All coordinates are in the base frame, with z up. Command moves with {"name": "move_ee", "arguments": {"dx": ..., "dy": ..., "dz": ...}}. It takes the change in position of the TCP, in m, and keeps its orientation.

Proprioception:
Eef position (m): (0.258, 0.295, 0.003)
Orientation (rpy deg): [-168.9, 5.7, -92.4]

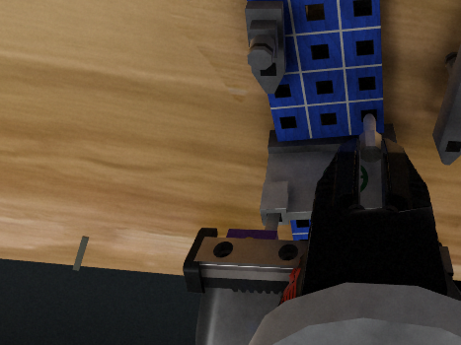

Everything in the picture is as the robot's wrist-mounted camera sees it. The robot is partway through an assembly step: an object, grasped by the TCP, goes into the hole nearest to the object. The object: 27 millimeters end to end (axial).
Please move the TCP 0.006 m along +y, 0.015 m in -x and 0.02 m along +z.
{"name": "move_ee", "arguments": {"dx": -0.015, "dy": 0.006, "dz": 0.020}}
